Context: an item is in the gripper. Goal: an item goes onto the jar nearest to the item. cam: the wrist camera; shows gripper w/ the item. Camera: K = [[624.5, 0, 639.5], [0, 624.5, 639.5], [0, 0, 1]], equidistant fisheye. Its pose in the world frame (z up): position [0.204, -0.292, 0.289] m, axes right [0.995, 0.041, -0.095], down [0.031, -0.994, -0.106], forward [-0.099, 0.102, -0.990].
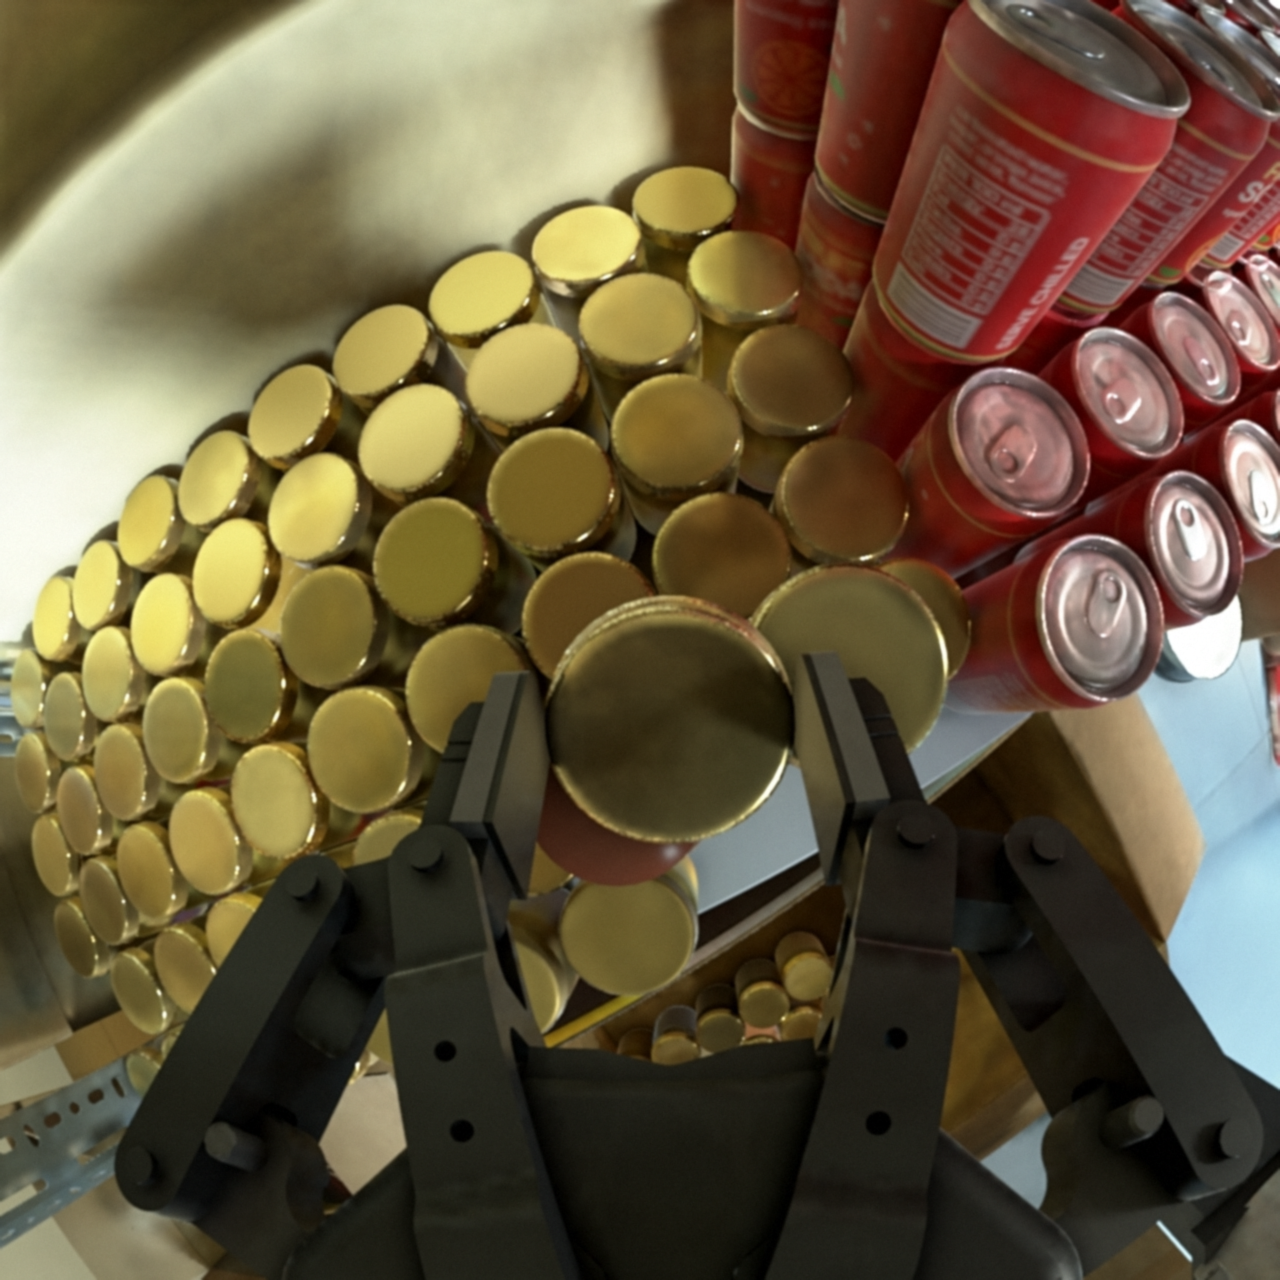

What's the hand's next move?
Swing the item's tail end 2° left and 17° up in the image, pivoting on its leading end. Shift the item 13.6 mm left and 18.3 mm down in the image. Then guide it straight on.
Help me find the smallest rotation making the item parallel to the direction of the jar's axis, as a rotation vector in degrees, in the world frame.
[-17, -3, 0]
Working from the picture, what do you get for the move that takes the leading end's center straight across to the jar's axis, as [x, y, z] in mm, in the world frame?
[-12.8, -18.8, 0.0]
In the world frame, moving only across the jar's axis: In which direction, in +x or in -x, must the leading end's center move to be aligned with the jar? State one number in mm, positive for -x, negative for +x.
+12.8
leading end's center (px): x=670, y=717
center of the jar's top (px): x=612, y=796
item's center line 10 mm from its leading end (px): x=670, y=734
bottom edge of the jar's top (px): x=613, y=887
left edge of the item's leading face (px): x=549, y=718
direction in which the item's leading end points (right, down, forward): [0.05, -0.20, 0.98]
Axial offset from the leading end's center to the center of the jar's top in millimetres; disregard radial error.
Can't tell exactly from nearly end-on: probably 1 to 17 mm. A side view would help.
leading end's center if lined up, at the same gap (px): x=605, y=803
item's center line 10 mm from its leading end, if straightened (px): x=667, y=718
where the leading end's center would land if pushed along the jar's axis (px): x=672, y=716
